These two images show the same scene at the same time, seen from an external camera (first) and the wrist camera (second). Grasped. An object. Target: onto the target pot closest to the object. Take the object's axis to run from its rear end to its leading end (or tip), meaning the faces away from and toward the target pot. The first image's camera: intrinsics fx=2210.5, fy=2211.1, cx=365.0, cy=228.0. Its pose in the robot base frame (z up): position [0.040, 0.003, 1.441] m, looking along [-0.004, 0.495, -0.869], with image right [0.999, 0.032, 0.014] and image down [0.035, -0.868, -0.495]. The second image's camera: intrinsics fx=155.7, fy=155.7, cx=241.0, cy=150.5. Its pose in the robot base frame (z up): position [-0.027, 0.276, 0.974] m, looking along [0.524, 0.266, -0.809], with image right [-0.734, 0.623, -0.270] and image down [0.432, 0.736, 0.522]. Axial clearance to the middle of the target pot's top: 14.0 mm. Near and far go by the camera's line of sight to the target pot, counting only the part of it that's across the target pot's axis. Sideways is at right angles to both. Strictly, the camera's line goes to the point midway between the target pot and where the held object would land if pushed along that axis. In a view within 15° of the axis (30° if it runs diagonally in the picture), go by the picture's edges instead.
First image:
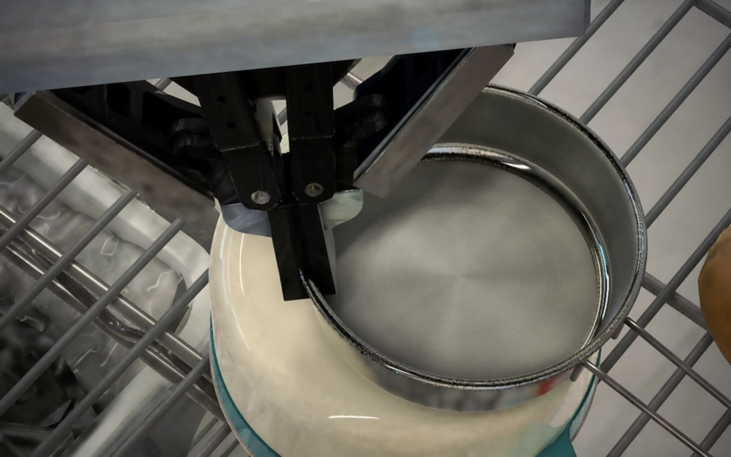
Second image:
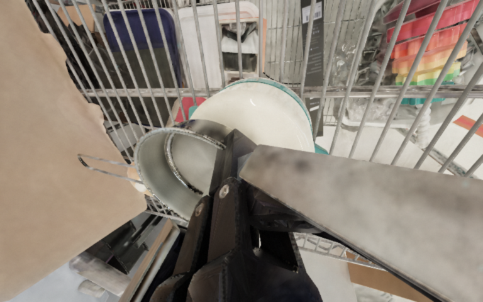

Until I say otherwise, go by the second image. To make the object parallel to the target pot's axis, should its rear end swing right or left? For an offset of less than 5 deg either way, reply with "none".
none
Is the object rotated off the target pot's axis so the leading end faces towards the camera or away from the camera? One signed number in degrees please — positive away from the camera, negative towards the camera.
-3
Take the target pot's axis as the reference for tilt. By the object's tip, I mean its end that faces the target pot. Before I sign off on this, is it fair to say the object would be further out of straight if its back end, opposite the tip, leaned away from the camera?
Yes
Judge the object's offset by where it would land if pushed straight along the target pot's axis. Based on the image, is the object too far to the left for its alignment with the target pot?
Yes
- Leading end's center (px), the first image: [459, 278]
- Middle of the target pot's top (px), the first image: [410, 253]
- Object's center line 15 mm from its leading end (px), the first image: [465, 252]
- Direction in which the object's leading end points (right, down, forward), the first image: [-0.07, 0.51, 0.86]
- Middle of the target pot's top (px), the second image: [242, 163]
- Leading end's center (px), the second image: [213, 166]
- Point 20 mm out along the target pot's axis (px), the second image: [235, 178]
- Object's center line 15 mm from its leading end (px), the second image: [205, 179]
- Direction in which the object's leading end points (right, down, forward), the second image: [0.30, -0.56, 0.78]
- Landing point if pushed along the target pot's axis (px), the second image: [220, 157]
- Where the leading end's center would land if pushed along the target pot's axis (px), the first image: [457, 301]
